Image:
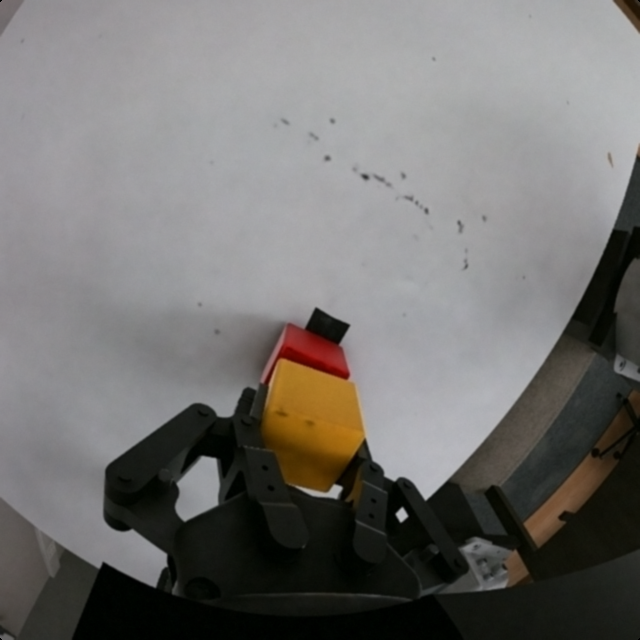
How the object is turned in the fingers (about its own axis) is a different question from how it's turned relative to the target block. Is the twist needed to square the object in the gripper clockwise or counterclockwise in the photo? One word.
clockwise
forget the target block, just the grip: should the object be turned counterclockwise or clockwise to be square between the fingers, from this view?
clockwise
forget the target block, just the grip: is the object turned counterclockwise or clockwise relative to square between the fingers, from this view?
counterclockwise
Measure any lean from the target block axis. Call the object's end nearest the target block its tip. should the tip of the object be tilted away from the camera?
yes
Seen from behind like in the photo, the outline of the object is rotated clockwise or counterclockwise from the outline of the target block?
counterclockwise
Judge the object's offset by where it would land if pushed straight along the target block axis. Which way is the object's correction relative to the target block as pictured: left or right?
Left
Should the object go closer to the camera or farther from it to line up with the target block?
Closer
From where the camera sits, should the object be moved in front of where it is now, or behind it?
in front
